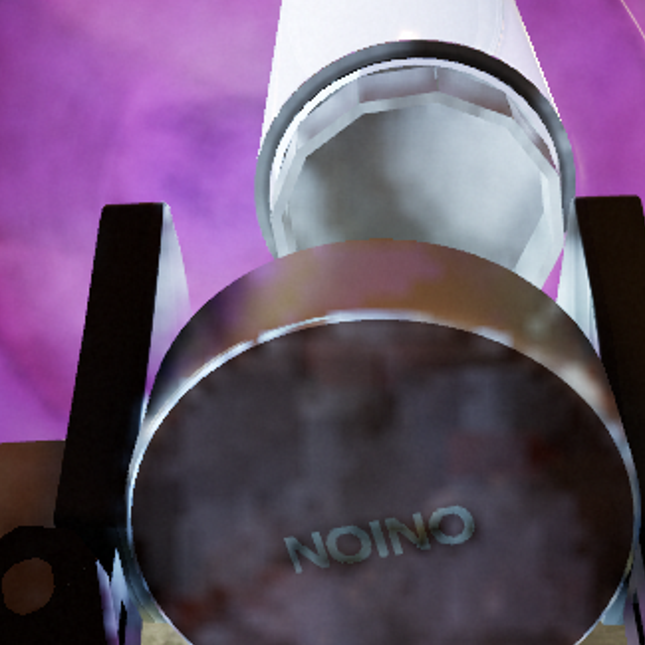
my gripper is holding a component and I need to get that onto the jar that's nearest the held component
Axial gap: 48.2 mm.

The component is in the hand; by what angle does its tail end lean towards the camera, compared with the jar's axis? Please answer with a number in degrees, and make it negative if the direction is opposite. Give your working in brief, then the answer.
Leading end at [380, 446]
10 mm back along its center line: [380, 516]
If it were straight, that would be at [383, 517]
The difference has a component of 1.5 px closer to the camera
At about 9.1 px/mm, that's 1.5 / 9.1 = 0.2 mm
Its tail end leans asin(0.2 / 10) = 1° that way, so its leading end points farther from the camera
Final answer: 1
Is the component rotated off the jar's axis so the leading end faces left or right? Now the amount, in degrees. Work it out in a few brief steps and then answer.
Leading end at [380, 446]
10 mm back along its center line: [380, 516]
If it were straight, that would be at [383, 517]
The difference has a component of 2.3 px left
At about 11.68 px/mm, that's 2.3 / 11.68 = 0.2 mm
Its tail end leans asin(0.2 / 10) = 1° that way, so its leading end points right
Final answer: right, 1°
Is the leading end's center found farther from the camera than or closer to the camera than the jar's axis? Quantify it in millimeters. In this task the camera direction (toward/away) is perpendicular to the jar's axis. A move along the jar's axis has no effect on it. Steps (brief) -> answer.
Leading end at [380, 446], jar at [417, 231]
Gap along the axis ≈ 48.2 mm
Pushed straight on, it lands at [371, 213]
Its miss has a component of 20.6 px closer to the camera
Scale that way ≈ 7.03 px/mm
Offset = 20.6 / 7.03 = 2.9 mm
Final answer: closer, 2.9 mm
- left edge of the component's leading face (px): [149, 458]
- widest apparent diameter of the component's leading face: 470 px
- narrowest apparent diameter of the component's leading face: 382 px
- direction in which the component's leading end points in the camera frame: [0.03, -0.47, 0.88]
